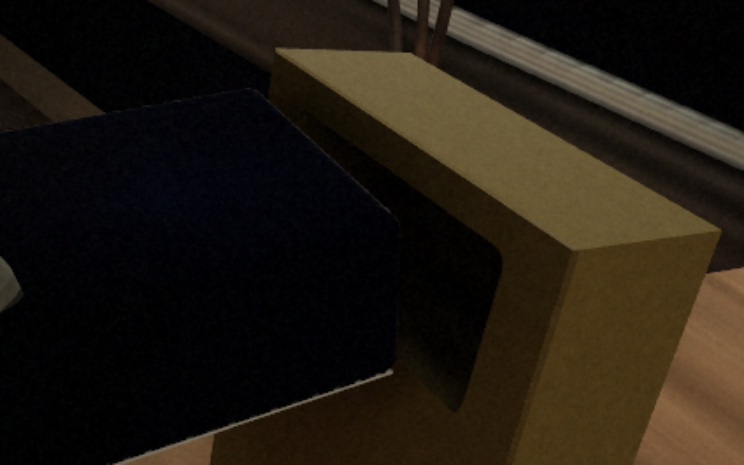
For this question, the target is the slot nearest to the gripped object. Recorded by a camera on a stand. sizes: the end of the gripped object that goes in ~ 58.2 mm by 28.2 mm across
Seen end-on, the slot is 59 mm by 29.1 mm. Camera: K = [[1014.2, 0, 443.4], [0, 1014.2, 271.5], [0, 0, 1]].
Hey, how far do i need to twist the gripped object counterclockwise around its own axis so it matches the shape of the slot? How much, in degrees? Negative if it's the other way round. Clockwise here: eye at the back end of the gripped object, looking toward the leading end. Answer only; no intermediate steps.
-1

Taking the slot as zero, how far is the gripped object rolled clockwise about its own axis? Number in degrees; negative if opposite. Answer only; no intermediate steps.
-1

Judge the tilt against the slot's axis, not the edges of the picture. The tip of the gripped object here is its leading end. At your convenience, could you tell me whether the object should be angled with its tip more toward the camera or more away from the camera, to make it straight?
Away

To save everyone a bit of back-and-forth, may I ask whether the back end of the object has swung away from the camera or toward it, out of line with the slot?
Away

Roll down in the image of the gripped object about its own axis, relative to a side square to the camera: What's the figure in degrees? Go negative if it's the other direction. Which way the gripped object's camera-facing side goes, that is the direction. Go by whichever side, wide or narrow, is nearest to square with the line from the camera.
31

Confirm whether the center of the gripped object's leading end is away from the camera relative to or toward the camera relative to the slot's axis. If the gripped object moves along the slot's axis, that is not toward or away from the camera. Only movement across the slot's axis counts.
Away

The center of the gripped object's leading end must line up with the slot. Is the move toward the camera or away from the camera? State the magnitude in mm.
6 mm toward

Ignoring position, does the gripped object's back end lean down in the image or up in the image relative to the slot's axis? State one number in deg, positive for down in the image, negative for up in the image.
8
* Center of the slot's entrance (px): (373, 250)
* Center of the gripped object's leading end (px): (325, 215)
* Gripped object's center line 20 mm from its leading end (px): (211, 242)
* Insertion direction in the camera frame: [0.77, -0.11, 0.63]
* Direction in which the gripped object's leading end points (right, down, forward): [0.86, -0.25, 0.44]
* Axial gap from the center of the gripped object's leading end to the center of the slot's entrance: 5 mm
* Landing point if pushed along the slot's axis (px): (350, 212)
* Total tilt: 14 degrees
